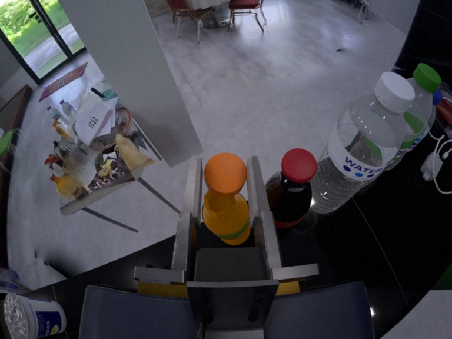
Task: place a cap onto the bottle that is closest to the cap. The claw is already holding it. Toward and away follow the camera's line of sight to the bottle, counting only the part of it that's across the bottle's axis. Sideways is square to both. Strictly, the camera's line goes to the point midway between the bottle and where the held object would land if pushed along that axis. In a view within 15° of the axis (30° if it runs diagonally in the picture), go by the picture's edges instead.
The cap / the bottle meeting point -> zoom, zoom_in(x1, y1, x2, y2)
zoom_in(170, 130, 280, 240)
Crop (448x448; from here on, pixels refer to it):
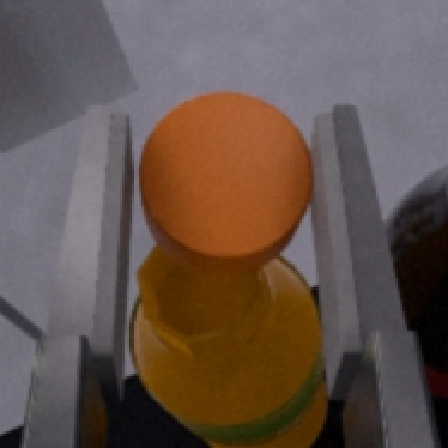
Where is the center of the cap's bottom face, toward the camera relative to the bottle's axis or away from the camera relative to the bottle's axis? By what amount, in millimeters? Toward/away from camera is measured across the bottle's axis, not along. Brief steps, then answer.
Leading end at (222, 197), bottle at (198, 281)
Gap along the axis ≈ 11.3 mm
Pushed straight on, it lands at (229, 218)
Its miss has a component of 46.7 px away from the camera
Scale that way ≈ 4.44 px/mm
Offset = 46.7 / 4.44 = 10.5 mm
=> 10.5 mm away
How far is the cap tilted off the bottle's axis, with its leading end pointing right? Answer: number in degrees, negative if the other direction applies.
-6
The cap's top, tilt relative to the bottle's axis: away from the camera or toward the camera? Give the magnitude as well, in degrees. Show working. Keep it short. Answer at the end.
Leading end at (222, 197)
10 mm back along its center line: (225, 183)
If it were straight, that would be at (215, 175)
The difference has a component of 9.7 px toward the camera
At about 4.75 px/mm, that's 9.7 / 4.75 = 2.0 mm
Its top leans asin(2.0 / 10) = 12° that way, so its leading end points away from the camera
=> 12° toward
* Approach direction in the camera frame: [0.13, 0.44, 0.89]
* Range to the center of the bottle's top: 18.0 cm
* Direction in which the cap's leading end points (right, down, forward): [-0.04, 0.30, 0.95]
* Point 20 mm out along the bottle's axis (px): (181, 248)
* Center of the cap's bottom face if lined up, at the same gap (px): (189, 263)
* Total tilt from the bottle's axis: 13°
